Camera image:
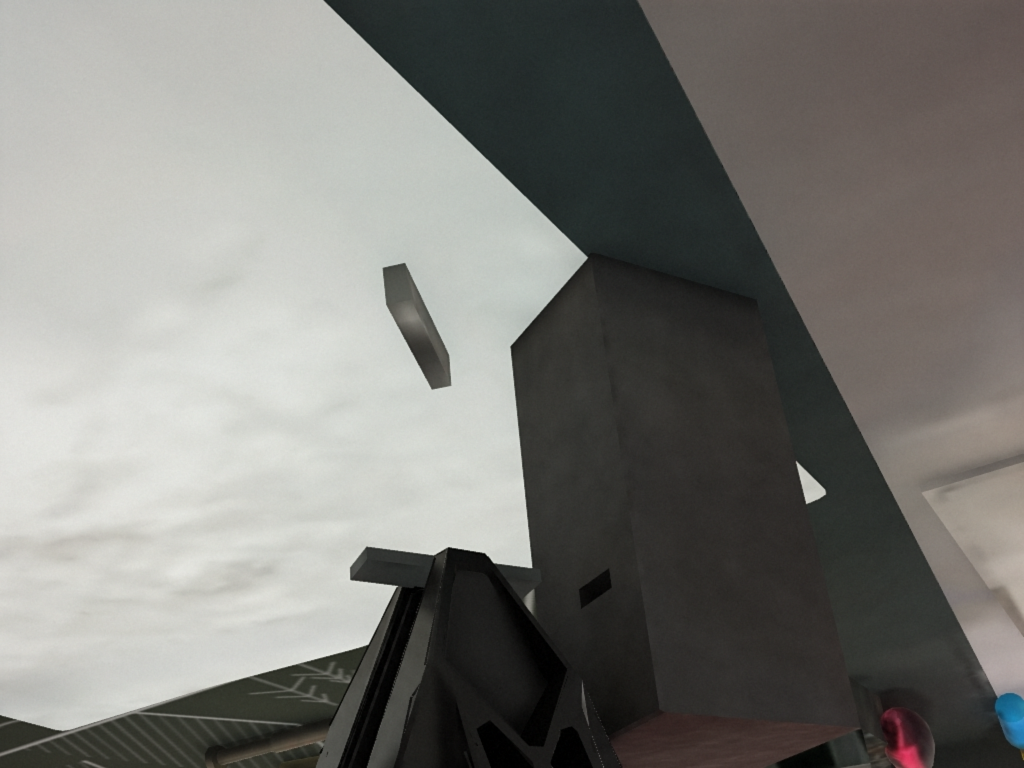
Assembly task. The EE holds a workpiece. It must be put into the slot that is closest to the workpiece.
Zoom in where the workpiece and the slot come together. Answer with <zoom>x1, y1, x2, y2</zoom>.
<zoom>250, 348, 670, 768</zoom>
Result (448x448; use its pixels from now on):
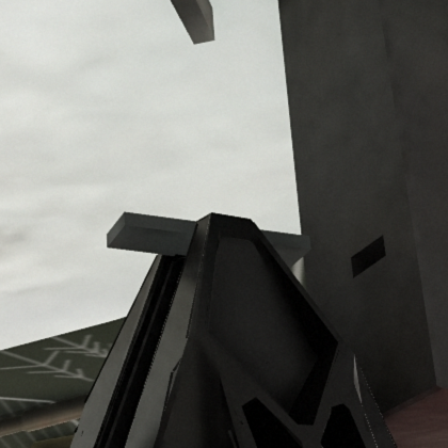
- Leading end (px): [299, 253]
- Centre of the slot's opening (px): [367, 256]
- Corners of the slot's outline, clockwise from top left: [350, 257], [383, 234], [386, 255], [353, 278]
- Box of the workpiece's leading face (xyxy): [286, 236, 313, 270]
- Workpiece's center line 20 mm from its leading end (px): [142, 234]
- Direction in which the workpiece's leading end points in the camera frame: [0.87, 0.18, 0.46]
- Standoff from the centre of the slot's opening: 0.006 m
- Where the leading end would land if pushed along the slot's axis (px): [341, 258]

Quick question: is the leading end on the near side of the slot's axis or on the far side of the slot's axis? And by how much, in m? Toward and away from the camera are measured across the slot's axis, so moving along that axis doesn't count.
Far side, 0.006 m
